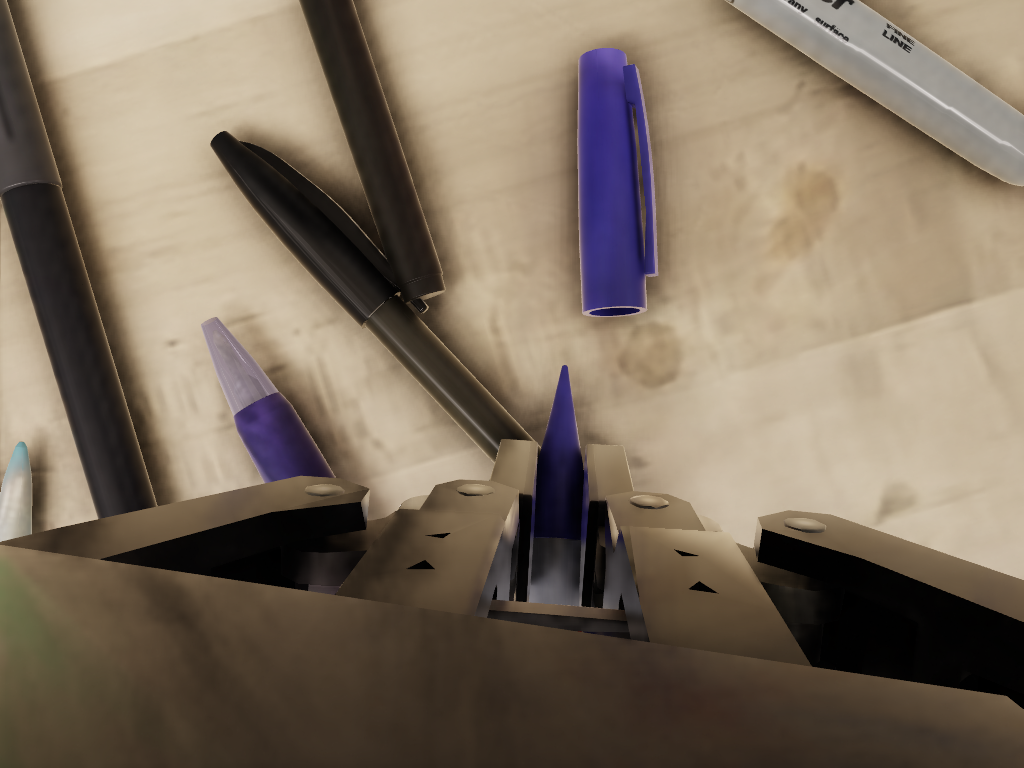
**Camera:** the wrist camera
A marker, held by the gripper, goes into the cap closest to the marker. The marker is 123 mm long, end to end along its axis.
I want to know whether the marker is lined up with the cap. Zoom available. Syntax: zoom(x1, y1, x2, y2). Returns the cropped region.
zoom(450, 260, 710, 520)
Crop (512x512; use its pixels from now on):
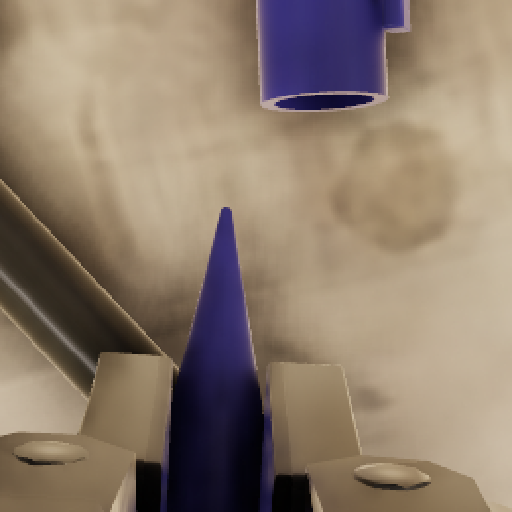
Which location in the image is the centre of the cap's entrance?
[324, 102]
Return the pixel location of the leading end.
[226, 207]
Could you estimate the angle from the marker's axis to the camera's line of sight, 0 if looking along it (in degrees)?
73 degrees
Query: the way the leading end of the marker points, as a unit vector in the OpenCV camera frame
[0.06, -0.96, 0.27]
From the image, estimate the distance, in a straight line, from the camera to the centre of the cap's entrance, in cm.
16.4 cm
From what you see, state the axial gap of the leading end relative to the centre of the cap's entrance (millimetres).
9.3 mm
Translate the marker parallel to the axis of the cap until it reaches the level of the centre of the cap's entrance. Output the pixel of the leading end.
[222, 108]
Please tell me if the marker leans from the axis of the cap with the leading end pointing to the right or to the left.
Right
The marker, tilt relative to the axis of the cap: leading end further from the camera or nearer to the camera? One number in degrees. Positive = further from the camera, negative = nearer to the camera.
11
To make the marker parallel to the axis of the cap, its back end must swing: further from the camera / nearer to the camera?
Further
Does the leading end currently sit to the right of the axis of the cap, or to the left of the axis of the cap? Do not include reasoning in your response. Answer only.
Left
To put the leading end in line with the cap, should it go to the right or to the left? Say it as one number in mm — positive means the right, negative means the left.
9.5
